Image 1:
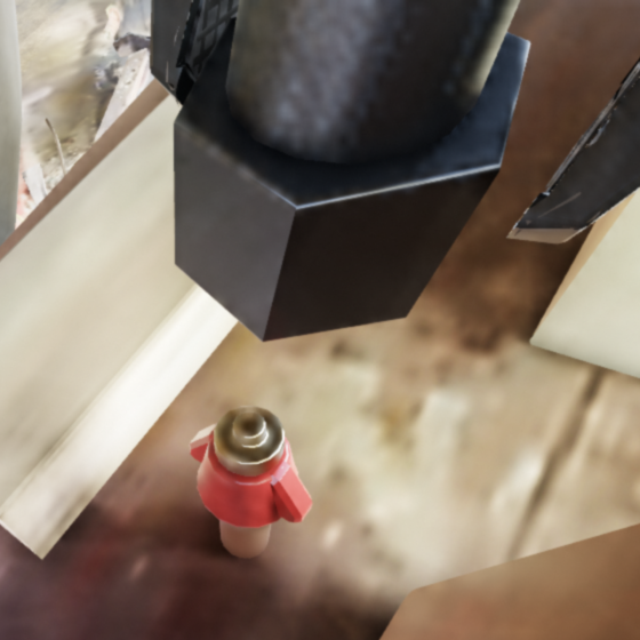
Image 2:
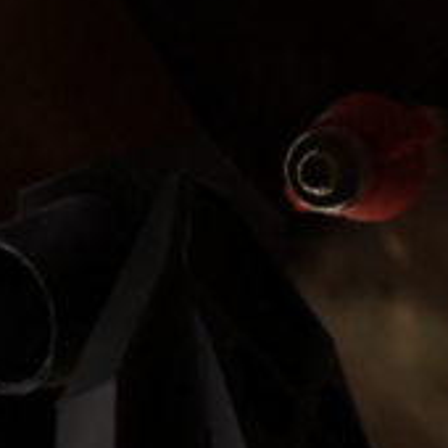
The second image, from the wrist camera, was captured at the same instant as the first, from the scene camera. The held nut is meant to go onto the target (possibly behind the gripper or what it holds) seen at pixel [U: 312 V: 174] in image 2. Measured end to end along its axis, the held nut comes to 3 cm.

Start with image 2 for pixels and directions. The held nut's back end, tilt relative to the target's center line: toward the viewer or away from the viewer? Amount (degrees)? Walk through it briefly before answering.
Leading end at (189, 248)
20 mm back along its center line: (68, 290)
If it were straight, that would be at (89, 283)
The difference has a component of 23.0 px away from the viewer
At about 8.94 px/mm, that's 23.0 / 8.94 = 2.6 mm
Its back end leans asin(2.6 / 20) = 7° that way, so its leading end points toward the viewer
Answer: away, 7 degrees

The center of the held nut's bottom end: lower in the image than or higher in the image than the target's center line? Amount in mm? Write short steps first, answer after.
Leading end at (189, 248), target at (312, 174)
Gap along the axis ≈ 33.4 mm
Pushed straight on, it lands at (308, 205)
Its miss has a component of 28.7 px toward the bottom of the picture
Scale that way ≈ 7.8 px/mm
Offset = 28.7 / 7.8 = 3.7 mm
Answer: lower, 3.7 mm

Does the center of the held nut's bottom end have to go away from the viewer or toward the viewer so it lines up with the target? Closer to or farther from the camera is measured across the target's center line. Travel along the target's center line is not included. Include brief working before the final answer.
Image 2: leading end at (189, 248), target at (312, 174)
Image 1: leading end at (300, 243), target at (249, 423)
Let g be the gap along the axis, d the offset away from image 2's camera, and s the offset downward in image 2
s ≈ 3.7 mm
In image 2 it looks 14.6 mm out along the axis: 0.39 g + 0.92 d - 0.03 s = 14.6
In image 1 it looks 18.1 mm out along the axis: 0.51 g - 0.6 d + 0.62 s = 18.1
Solving: g = 33.2 mm, d = 1.9 mm
Answer: toward
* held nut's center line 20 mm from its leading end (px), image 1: (364, 17)
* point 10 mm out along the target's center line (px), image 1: (251, 386)
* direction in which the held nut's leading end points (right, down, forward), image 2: [0.66, -0.11, 0.74]
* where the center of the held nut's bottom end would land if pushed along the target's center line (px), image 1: (277, 417)

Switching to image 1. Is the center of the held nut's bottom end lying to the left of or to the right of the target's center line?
right

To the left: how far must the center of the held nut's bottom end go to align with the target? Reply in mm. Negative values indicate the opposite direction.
4.0
